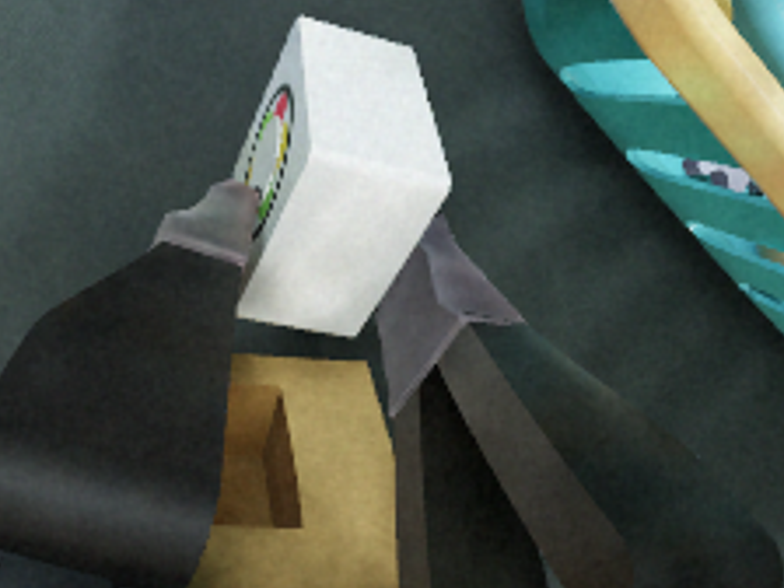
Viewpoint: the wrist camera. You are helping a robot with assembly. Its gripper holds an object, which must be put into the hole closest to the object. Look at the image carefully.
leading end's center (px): [288, 250]
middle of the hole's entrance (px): [232, 448]
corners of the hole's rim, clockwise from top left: [171, 377], [282, 386], [305, 528], [172, 522]
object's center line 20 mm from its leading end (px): [328, 172]
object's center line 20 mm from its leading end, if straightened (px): [310, 153]
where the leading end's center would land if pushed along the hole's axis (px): [255, 393]

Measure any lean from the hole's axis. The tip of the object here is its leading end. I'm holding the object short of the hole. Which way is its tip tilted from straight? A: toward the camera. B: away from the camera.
B

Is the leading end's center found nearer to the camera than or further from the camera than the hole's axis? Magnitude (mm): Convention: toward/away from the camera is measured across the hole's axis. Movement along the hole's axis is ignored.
17 mm further

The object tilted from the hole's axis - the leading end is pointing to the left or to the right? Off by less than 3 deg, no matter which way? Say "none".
left

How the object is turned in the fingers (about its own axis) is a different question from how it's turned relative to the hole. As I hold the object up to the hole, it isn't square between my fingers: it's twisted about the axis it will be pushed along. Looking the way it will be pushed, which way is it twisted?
Counterclockwise

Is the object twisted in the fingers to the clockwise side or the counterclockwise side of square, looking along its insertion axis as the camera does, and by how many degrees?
the counterclockwise side, 5 degrees

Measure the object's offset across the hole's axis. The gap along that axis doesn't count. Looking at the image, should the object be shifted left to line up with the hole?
Yes

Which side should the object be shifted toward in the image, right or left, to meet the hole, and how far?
Left, 2 mm
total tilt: 16 deg
